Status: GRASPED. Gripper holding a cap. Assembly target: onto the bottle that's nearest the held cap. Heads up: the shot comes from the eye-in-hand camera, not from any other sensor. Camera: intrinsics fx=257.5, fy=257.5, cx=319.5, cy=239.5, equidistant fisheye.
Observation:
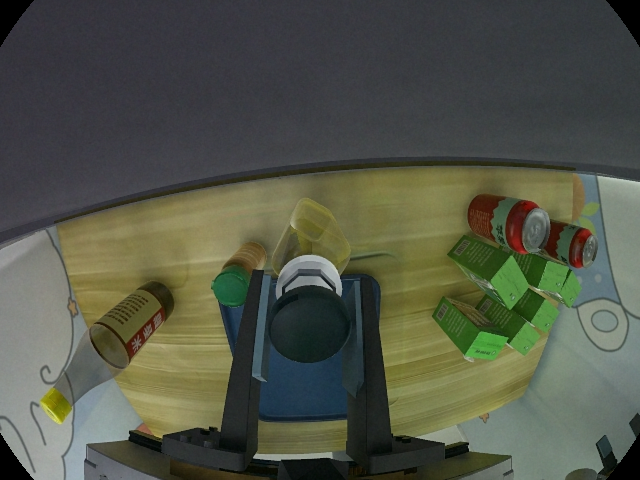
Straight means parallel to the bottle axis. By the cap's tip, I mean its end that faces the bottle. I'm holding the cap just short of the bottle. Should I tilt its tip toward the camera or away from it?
Toward the camera.
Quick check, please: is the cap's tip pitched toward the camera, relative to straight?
No
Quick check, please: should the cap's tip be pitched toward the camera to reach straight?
Yes
